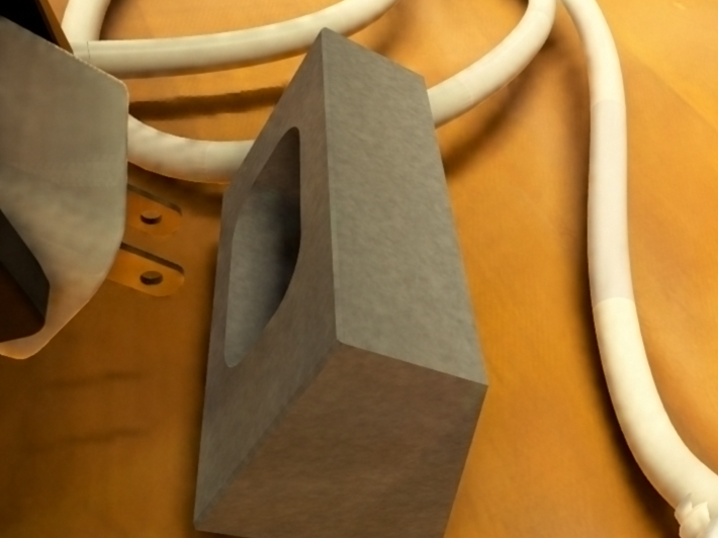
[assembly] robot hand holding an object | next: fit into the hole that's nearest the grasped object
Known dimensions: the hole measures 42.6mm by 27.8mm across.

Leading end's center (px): x=177, y=254
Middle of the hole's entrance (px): x=262, y=240
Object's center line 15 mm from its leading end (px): x=82, y=215
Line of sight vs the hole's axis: 75°
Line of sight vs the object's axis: 66°
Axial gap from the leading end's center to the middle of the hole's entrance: 13 mm
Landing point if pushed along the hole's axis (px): x=257, y=279

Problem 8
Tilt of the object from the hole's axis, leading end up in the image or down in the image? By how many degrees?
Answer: 5° down

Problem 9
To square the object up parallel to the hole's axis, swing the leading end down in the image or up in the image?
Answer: Up

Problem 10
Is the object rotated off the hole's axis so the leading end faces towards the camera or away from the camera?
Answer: Away

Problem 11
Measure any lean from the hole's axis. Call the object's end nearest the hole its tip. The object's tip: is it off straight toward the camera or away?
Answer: Away, by 14°.

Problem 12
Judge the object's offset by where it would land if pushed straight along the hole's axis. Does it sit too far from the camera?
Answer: No.
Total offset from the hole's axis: 8 mm
